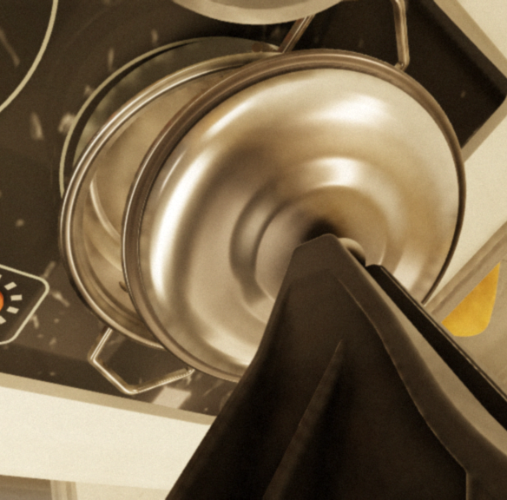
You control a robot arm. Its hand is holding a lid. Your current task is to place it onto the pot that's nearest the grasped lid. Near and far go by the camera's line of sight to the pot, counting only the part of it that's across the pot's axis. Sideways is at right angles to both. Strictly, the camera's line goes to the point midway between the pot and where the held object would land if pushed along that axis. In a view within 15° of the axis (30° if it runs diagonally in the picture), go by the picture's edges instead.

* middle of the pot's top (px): (252,226)
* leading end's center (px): (310,235)
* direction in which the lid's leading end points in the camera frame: [-0.41, -0.44, 0.80]
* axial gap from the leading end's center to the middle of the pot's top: 22.0 mm
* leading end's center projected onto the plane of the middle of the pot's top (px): (280,190)
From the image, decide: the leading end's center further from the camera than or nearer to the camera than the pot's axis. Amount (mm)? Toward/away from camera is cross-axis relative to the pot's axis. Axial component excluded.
6.1 mm nearer
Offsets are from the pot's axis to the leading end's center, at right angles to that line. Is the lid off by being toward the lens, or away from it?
Toward the lens, 6.1 mm.
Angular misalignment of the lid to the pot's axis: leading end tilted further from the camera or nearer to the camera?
further
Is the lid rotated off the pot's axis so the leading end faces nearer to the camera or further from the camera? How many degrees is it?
10 degrees further
